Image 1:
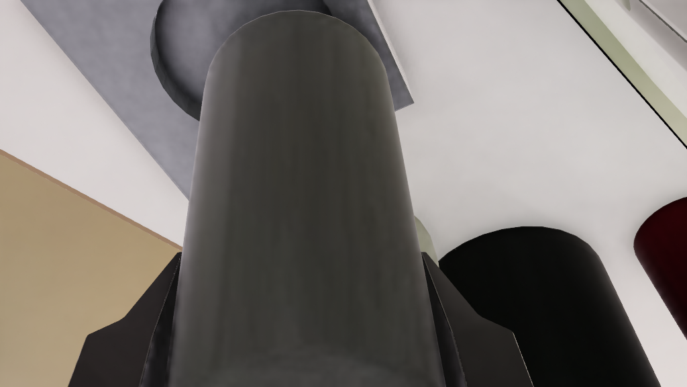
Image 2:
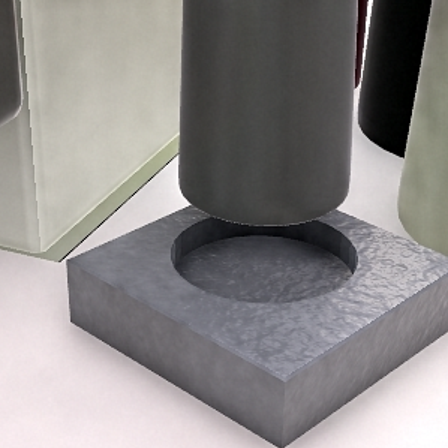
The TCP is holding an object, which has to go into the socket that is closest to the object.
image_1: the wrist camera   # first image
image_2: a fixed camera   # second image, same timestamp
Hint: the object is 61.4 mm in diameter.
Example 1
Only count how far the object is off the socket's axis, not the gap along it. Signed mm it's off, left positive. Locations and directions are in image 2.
1.1 mm
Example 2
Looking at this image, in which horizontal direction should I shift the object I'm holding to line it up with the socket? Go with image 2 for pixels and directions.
To the right.
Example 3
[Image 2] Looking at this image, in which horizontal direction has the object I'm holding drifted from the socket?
To the left.
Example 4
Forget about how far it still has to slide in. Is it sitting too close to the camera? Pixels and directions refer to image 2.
No
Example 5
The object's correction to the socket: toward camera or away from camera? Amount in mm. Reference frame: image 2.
Toward camera, 18.2 mm.
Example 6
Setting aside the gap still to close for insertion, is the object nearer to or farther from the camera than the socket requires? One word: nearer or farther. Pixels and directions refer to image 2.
farther
